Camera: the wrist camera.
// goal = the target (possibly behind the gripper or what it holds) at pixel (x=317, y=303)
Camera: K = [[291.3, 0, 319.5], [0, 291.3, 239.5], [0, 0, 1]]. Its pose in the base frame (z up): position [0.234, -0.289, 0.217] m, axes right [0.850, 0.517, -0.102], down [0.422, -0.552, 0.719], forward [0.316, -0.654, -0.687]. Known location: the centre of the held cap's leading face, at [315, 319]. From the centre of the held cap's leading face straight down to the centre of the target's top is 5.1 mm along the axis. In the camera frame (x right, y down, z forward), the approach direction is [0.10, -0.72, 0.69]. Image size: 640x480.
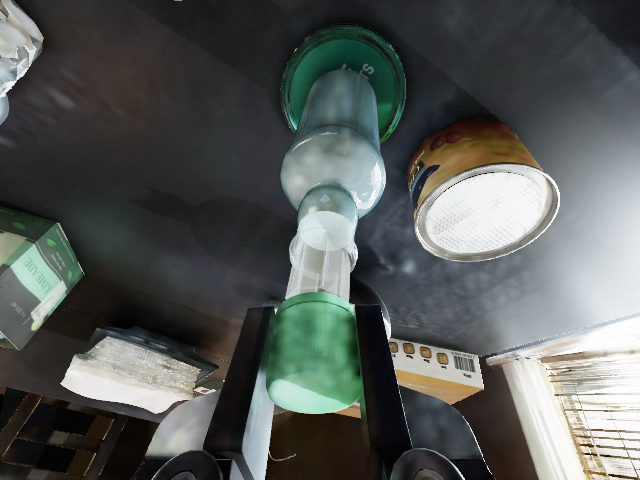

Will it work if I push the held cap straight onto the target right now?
Not yet. Tilt the held cap's tail end 5° left and 10° away from the camera, pivoting on its leading end. Then guide it straight on.
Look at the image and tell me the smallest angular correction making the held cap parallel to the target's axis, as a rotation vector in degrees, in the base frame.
[11, 0, 0]
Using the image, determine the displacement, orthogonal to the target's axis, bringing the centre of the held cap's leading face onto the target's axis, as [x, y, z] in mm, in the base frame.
[-0.3, 0.4, 0.0]
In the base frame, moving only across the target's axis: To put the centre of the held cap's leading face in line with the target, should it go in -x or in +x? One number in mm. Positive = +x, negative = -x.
-0.3
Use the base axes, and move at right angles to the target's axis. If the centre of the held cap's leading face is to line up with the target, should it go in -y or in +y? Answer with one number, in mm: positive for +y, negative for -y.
+0.4
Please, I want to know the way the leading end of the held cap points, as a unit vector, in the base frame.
[0.00, -0.19, -0.98]
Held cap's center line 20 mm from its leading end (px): [314, 383]
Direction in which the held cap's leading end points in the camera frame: [0.00, -0.60, 0.80]
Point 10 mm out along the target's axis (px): [313, 333]
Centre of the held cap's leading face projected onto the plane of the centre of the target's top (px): [317, 304]
